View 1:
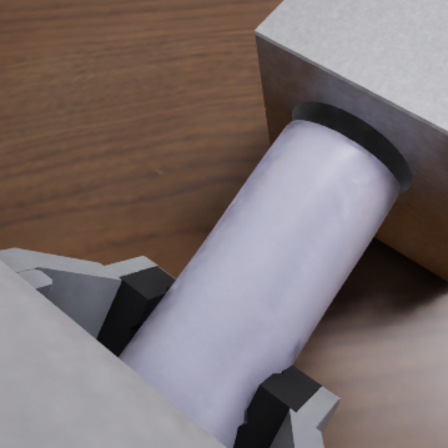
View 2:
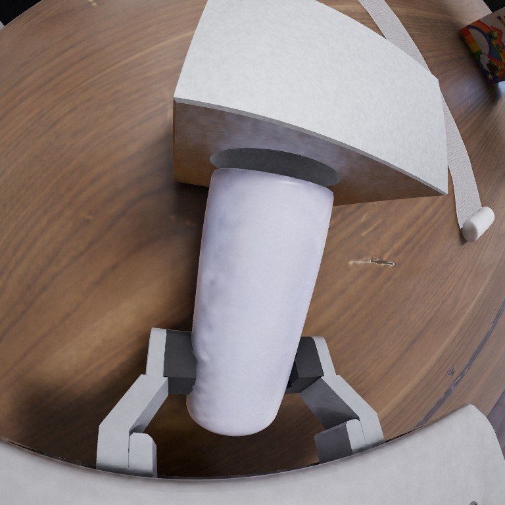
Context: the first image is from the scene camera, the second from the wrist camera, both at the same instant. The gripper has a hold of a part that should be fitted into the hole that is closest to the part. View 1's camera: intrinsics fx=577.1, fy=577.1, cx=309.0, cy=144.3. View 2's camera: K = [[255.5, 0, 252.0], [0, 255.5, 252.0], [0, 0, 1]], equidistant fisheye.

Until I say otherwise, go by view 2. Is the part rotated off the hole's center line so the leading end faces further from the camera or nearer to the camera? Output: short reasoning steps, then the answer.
If it were straight, the part would be seen about 76° from end-on
It's seen about 84° from end-on
Its tail end leans 84 - 76 = 8° further from the camera, so its leading end points nearer to the camera
=> Nearer
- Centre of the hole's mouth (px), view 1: (349, 149)
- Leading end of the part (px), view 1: (344, 156)
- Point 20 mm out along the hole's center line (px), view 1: (307, 205)
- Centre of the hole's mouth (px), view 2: (276, 170)
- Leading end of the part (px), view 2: (275, 179)
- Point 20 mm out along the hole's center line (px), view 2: (266, 240)
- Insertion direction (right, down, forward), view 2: [0.14, -0.99, -0.05]
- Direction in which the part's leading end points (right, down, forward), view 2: [0.17, -0.97, -0.19]
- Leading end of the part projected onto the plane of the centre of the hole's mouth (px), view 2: (276, 170)
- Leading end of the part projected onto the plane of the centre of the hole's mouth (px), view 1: (349, 149)
